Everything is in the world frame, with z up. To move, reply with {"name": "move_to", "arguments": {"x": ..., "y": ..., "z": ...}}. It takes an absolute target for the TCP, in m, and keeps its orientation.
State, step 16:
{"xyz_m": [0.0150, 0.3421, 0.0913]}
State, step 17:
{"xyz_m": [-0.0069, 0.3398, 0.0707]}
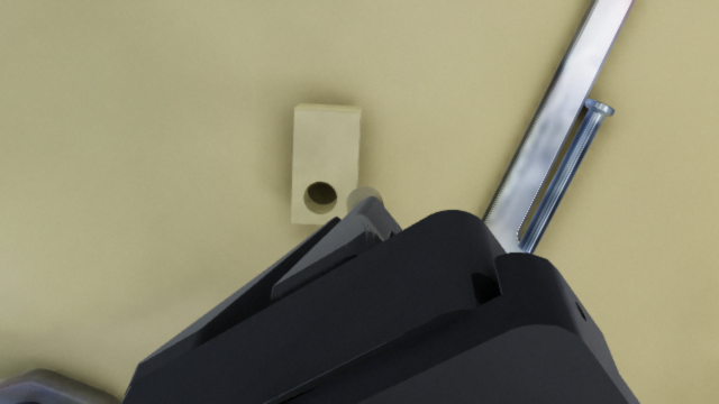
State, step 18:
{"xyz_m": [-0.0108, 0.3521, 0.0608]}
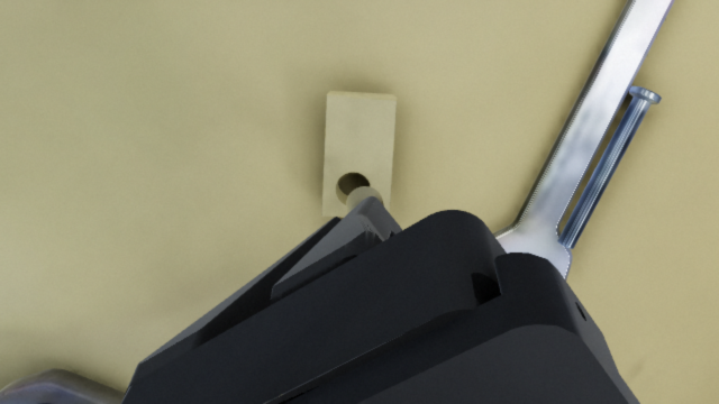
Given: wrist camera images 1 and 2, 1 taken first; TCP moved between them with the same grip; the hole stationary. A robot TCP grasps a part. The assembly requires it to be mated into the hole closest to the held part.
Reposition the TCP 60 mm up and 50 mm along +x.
{"name": "move_to", "arguments": {"x": 0.0392, "y": 0.3521, "z": 0.1208}}
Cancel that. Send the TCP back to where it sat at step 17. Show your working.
Now at [-0.0108, 0.3521, 0.0608]
Move by [0.0039, -0.0123, 0.0099]
x: -0.0108 + 0.0039 = -0.0069
y: 0.3521 - 0.0123 = 0.3398
z: 0.0608 + 0.0099 = 0.0707
Answer: {"name": "move_to", "arguments": {"x": -0.0069, "y": 0.3398, "z": 0.0707}}
